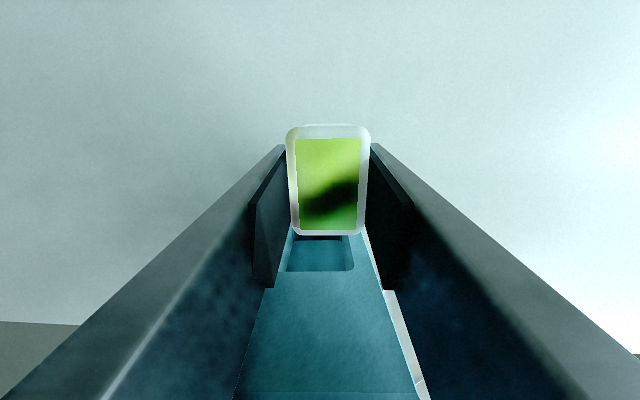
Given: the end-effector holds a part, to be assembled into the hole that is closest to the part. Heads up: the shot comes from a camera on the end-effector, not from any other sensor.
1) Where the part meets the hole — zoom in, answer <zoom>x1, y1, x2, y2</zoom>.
<zoom>170, 100, 410, 340</zoom>
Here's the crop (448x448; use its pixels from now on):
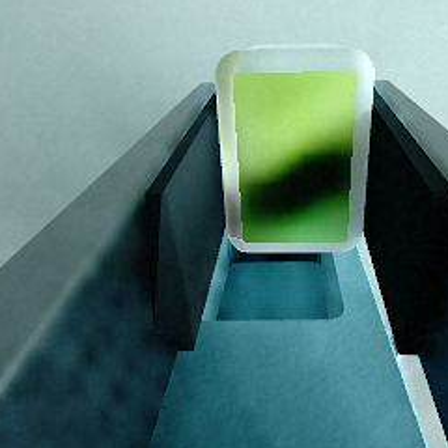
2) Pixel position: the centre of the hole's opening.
x=269, y=244
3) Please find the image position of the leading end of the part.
x=293, y=203
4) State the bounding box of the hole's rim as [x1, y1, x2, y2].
[179, 200, 347, 320]
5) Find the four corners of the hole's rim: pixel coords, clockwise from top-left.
x=225, y=201, x=320, y=200, x=347, y=319, x=179, y=320
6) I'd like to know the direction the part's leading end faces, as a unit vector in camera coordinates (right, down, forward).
[0.02, 0.93, 0.37]
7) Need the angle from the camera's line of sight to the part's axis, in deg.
65.8°
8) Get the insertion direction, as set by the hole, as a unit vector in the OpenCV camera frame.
[0.02, 0.94, 0.35]
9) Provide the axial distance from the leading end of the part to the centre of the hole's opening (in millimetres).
10.3 mm
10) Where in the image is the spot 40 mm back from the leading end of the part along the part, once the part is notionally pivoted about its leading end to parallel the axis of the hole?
x=292, y=60
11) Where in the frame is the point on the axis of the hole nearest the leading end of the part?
x=268, y=211
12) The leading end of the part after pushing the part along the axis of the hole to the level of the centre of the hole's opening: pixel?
x=294, y=234
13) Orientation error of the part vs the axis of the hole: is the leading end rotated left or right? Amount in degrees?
left, 0.3°
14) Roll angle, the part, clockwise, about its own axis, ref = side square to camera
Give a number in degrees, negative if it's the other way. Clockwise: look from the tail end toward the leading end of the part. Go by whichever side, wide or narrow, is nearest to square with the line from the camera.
-0.4
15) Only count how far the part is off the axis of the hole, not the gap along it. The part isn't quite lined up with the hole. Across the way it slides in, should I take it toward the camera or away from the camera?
toward
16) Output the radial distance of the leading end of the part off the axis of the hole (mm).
9.4 mm
